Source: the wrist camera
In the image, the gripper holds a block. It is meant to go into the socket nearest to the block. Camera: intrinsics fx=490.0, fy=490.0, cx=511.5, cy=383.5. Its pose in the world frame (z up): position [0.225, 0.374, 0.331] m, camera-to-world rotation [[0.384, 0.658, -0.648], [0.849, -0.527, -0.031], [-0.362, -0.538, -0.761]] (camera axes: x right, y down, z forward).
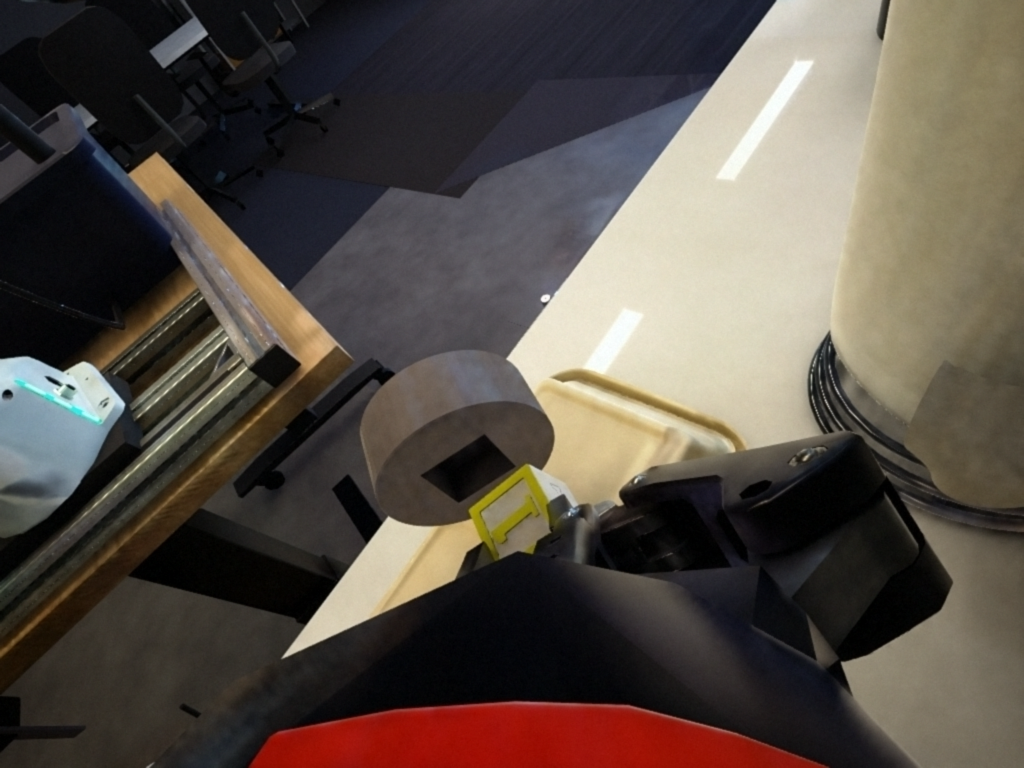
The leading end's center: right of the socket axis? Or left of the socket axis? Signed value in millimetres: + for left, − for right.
-13.6
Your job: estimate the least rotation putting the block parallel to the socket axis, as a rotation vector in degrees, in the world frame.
[0, -2, -1]
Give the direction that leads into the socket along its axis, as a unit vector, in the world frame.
[-1.00, 0.00, 0.00]
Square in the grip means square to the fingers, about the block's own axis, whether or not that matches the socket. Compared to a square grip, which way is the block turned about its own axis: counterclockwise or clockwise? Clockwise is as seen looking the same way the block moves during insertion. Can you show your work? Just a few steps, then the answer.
Across its leading end, its midline runs from (491, 517) to (547, 473)
Square in the fingers, that would run from (487, 515) to (550, 476)
So it's rolled about 14° counterclockwise
Answer: counterclockwise
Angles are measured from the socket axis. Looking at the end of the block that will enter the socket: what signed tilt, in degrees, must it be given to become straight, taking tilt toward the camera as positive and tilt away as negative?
-2°
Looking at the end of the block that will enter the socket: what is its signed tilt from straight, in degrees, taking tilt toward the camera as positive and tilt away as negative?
2°
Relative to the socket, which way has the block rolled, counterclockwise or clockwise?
counterclockwise
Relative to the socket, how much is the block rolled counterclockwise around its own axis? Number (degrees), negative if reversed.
11
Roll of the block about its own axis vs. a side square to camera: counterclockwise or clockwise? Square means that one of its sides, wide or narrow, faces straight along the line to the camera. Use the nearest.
counterclockwise
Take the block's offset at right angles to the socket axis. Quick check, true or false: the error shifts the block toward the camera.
True
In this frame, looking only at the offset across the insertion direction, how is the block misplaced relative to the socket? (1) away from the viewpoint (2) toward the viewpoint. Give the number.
2
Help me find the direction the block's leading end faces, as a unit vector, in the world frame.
[-1.00, -0.01, 0.04]
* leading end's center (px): (519, 495)
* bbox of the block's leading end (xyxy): [468, 463, 565, 523]
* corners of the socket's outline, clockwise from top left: (420, 475), (484, 434), (516, 466), (458, 503)
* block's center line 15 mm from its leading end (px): (535, 528)
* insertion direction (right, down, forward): [-0.38, -0.66, 0.65]
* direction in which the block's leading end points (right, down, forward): [-0.41, -0.67, 0.62]
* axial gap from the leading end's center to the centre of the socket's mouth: 26.0 mm
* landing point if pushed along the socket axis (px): (494, 445)
